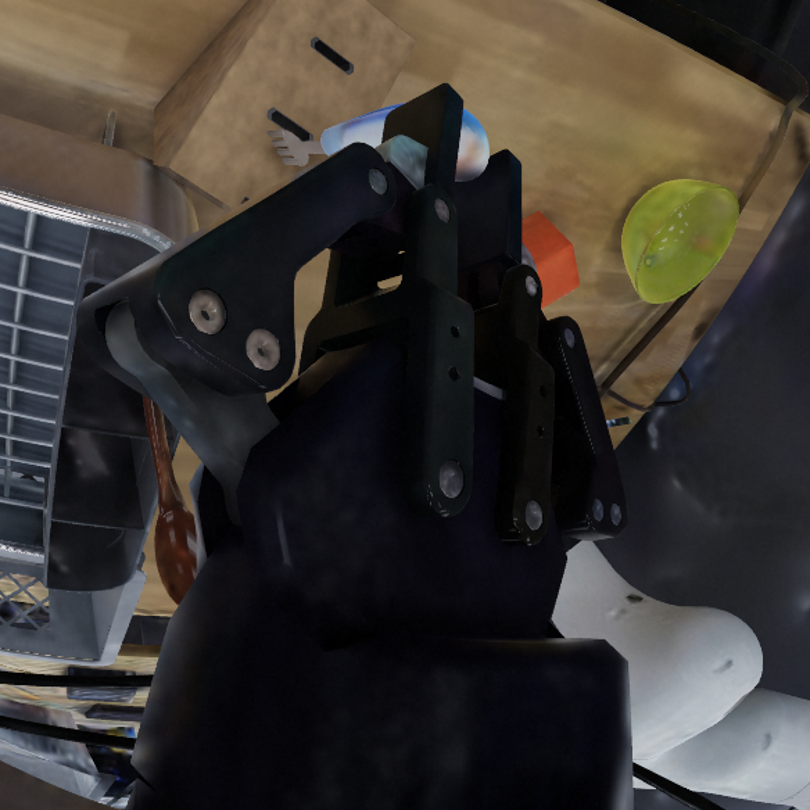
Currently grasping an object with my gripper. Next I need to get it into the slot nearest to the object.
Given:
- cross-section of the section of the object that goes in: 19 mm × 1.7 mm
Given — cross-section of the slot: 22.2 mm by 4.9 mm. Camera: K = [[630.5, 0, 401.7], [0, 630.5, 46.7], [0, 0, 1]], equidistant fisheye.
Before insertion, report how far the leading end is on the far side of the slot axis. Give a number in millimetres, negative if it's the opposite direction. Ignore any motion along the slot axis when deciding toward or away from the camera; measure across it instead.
-8

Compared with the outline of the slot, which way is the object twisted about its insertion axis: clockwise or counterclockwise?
It's twisted clockwise.

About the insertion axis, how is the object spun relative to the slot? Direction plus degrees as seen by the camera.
CW 27°

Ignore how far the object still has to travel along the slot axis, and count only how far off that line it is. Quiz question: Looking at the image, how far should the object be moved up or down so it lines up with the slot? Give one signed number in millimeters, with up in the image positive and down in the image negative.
+9 mm

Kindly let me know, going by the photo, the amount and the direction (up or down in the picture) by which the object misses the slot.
Down, 9 mm

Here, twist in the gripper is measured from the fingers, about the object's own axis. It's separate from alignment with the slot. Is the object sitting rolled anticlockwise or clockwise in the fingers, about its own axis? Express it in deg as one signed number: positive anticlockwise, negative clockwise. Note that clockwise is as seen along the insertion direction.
-21
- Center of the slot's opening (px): (290, 126)
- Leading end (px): (276, 147)
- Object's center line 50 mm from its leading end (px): (323, 146)
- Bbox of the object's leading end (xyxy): [265, 130, 287, 164]
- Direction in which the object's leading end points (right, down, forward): [-0.54, 0.15, 0.83]
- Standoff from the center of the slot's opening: 1 mm
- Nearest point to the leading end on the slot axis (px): (291, 126)
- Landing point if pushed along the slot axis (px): (275, 147)
